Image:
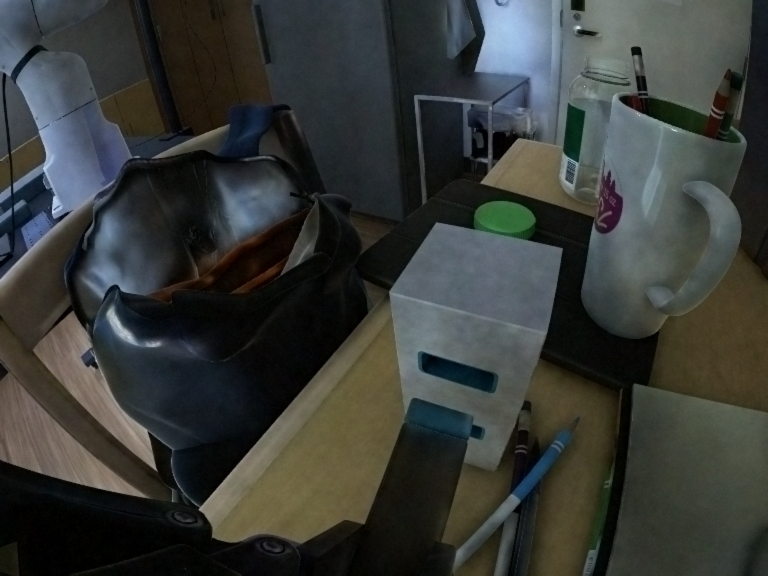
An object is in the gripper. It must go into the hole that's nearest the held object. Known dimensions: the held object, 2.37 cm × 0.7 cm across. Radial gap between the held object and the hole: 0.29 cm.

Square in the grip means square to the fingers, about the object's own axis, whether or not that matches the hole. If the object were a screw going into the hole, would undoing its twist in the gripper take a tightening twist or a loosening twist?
It would take a loosening twist of 12 degrees.

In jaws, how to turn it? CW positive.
-12°

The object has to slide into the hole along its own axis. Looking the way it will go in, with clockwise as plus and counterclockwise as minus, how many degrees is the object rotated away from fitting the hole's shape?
+11°

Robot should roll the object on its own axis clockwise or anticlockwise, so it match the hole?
anticlockwise

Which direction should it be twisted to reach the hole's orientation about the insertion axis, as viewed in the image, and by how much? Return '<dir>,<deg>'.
counterclockwise,11

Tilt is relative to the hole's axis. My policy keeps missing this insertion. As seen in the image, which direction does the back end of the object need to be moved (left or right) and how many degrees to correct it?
Left, 7 degrees

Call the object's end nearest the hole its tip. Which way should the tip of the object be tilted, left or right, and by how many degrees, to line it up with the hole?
Right, 7 degrees

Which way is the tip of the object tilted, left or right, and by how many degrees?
Left, 7 degrees

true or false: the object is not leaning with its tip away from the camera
false
